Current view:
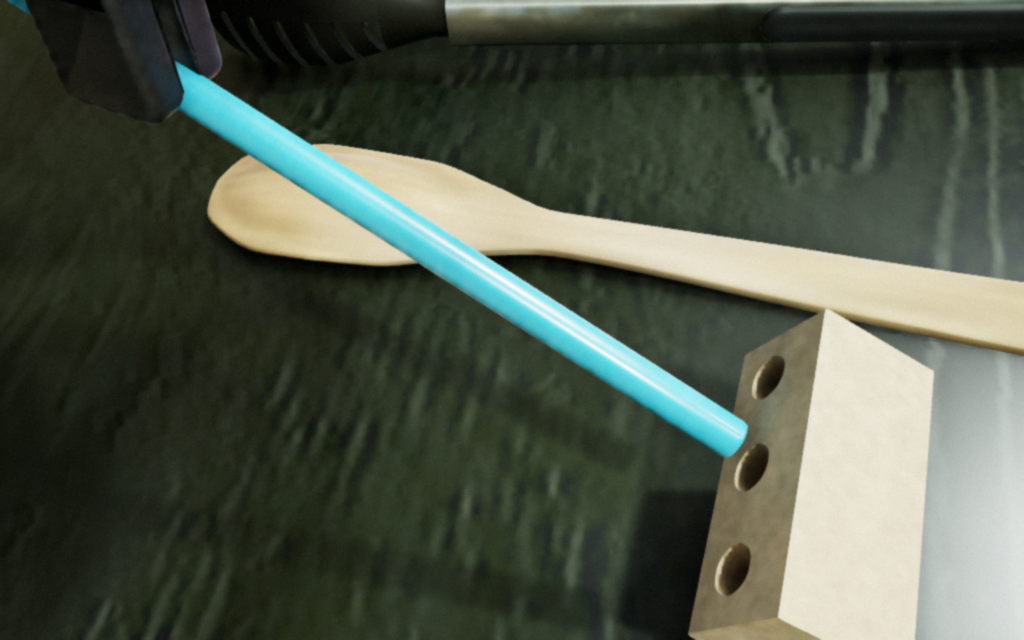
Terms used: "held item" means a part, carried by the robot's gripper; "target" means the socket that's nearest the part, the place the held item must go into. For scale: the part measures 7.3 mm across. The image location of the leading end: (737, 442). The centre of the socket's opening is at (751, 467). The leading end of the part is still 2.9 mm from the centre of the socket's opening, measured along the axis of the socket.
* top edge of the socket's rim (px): (763, 443)
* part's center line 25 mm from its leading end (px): (616, 364)
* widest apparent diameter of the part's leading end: 42 px
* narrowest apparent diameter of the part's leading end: 12 px
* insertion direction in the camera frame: [0.86, 0.46, 0.21]
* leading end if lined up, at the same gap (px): (737, 459)
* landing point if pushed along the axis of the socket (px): (751, 449)

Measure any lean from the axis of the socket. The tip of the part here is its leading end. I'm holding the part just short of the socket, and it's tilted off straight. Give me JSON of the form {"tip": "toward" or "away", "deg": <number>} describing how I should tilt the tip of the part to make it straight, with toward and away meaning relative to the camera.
{"tip": "away", "deg": 12}

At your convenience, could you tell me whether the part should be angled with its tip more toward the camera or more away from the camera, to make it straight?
Away

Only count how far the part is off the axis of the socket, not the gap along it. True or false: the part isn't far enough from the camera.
False

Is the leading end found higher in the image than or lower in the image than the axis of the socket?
higher

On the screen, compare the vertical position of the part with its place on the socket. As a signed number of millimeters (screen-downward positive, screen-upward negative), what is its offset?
-2.7 mm

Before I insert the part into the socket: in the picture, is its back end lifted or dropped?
Lifted
